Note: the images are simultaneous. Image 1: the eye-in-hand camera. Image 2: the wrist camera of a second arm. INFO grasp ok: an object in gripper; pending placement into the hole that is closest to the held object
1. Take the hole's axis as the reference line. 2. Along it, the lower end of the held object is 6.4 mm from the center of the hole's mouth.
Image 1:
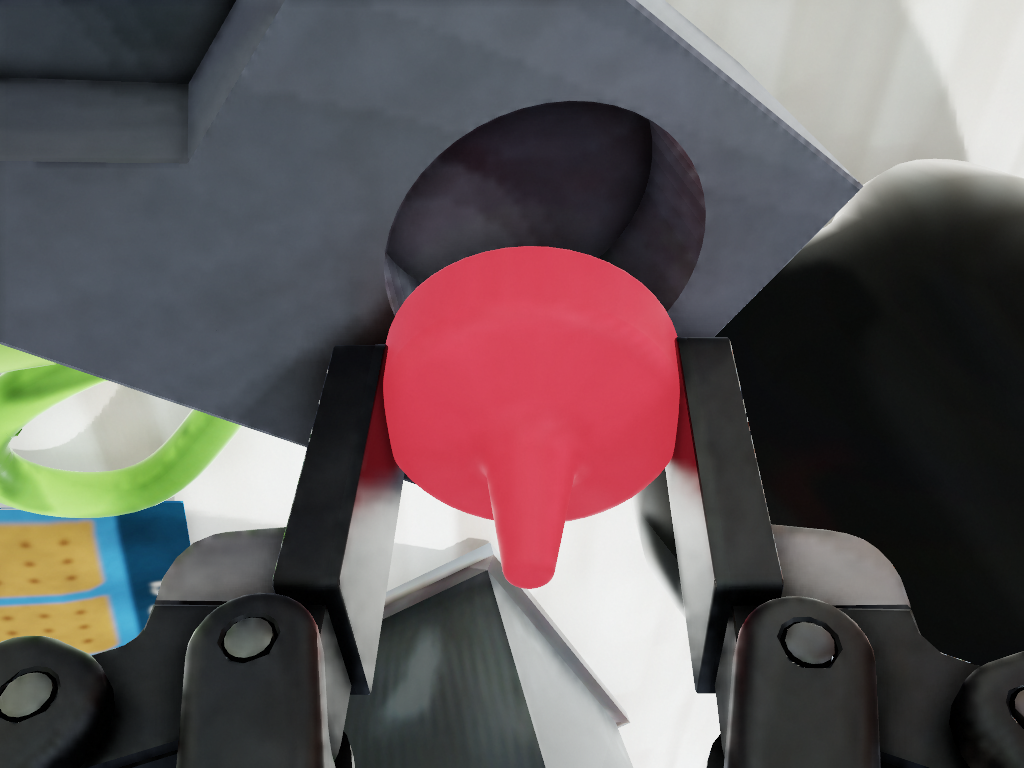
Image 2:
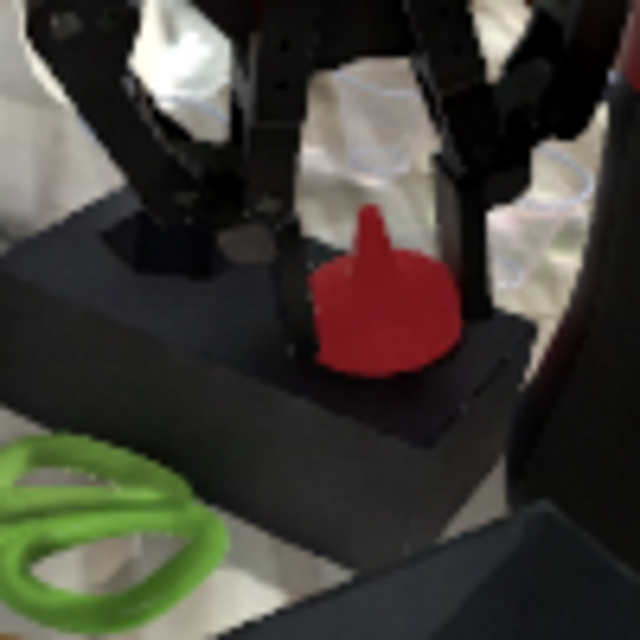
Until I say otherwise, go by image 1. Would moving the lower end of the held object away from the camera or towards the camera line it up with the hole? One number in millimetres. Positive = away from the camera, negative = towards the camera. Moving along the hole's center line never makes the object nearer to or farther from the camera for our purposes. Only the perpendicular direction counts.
-10.8
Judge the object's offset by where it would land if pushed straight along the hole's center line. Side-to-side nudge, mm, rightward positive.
7.9 mm
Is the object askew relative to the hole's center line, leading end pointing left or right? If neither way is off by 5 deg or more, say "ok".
right
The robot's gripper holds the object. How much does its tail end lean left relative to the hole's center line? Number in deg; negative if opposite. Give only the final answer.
+14.6
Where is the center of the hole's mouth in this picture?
(549, 257)
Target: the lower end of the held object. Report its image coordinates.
(531, 367)
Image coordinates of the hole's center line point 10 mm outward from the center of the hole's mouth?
(571, 302)
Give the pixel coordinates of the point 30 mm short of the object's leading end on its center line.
(529, 546)
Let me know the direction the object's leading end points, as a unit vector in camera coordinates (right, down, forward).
[0.03, -0.68, 0.73]
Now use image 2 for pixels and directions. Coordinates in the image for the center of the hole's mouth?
(381, 324)
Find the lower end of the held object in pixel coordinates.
(381, 328)
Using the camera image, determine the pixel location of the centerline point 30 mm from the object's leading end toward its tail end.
(369, 224)
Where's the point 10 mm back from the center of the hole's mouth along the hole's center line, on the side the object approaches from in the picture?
(387, 290)
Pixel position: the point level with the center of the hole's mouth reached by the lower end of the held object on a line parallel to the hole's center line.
(377, 350)
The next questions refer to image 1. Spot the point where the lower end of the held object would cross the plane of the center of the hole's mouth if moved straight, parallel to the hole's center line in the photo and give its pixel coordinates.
(520, 337)
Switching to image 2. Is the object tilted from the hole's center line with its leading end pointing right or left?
right
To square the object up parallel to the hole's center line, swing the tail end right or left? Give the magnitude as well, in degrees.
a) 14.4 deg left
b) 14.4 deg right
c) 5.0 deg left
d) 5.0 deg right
b
